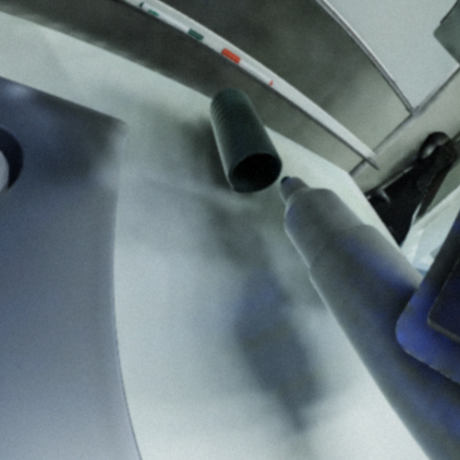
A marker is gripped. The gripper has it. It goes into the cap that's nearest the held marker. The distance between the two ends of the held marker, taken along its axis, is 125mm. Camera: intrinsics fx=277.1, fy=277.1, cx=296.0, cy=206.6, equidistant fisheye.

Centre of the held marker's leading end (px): (284, 179)
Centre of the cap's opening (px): (256, 173)
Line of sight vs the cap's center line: 46°
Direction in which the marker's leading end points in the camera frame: [-0.44, -0.59, 0.68]
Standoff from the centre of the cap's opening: 8.2 mm
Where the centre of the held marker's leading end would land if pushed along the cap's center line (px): (275, 160)
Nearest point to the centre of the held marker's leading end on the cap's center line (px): (264, 192)

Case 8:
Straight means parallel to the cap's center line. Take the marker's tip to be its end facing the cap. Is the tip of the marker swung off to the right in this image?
No.

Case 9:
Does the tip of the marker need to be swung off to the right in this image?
Yes.

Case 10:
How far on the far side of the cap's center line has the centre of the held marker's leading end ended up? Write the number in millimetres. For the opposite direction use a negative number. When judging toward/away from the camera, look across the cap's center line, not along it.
-1.5

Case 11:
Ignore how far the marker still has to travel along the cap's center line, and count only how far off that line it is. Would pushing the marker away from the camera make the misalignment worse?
No

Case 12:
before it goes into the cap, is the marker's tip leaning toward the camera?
no

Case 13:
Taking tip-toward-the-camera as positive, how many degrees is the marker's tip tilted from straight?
-9 degrees
